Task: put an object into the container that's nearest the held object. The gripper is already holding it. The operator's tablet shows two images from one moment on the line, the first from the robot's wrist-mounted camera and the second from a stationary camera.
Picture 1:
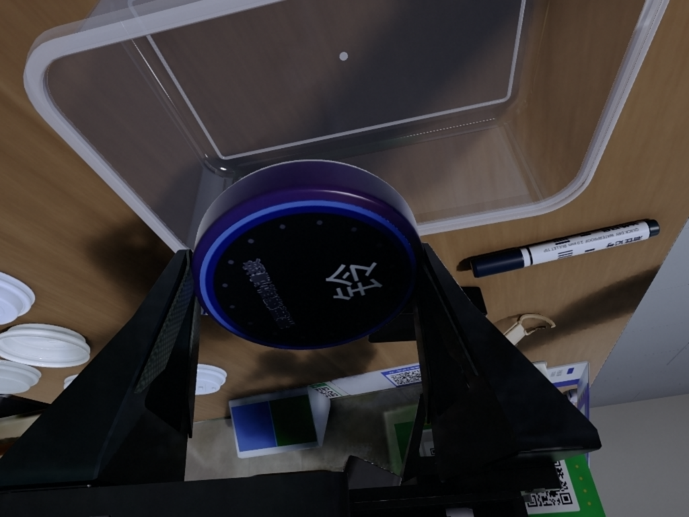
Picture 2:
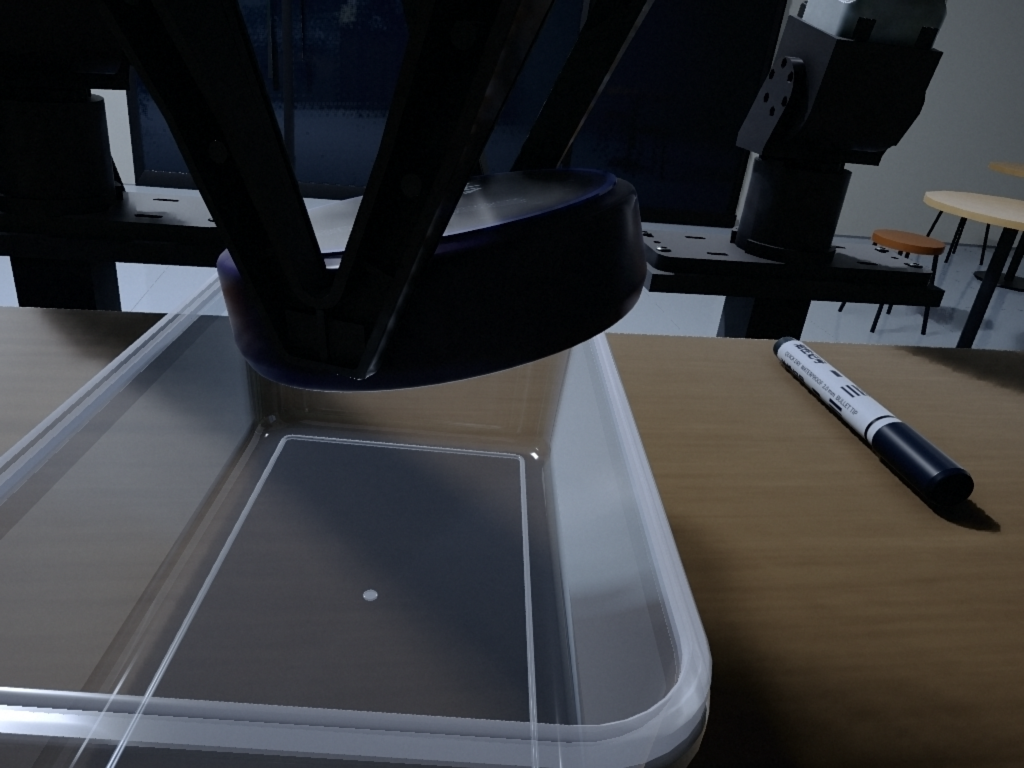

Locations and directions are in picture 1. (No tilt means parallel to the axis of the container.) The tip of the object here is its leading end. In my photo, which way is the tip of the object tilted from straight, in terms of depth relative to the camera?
Away from the camera
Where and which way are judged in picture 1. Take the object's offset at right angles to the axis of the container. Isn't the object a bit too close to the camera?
No
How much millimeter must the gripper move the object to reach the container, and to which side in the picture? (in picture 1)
21.0 mm to the right
